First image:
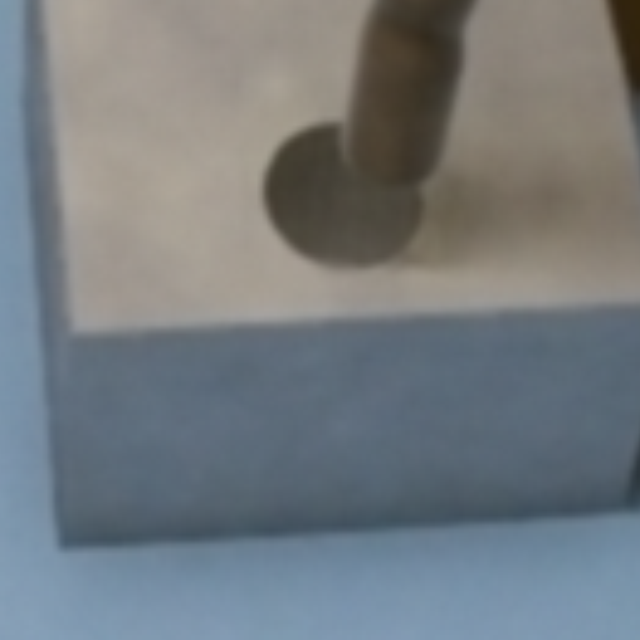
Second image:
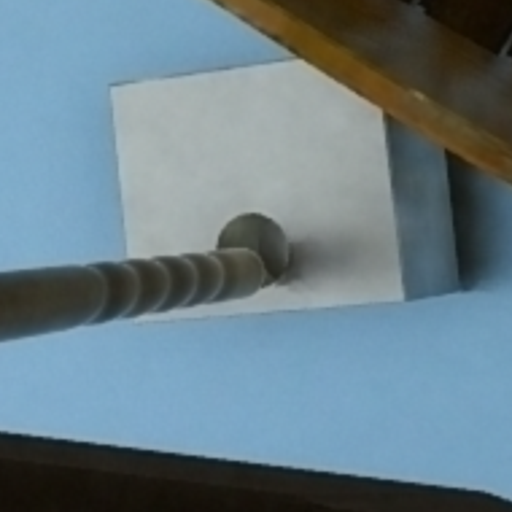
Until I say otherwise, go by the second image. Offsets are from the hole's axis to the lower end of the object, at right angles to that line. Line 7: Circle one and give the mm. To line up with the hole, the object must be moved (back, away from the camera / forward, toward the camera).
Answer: Back, away from the camera, 2.3 mm
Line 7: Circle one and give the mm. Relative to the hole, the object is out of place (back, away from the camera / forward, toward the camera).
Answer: Forward, toward the camera, 2.3 mm
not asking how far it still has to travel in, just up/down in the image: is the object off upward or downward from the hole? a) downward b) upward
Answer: a
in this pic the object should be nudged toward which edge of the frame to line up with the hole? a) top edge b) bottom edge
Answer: a
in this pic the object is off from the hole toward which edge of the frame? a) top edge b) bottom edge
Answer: b
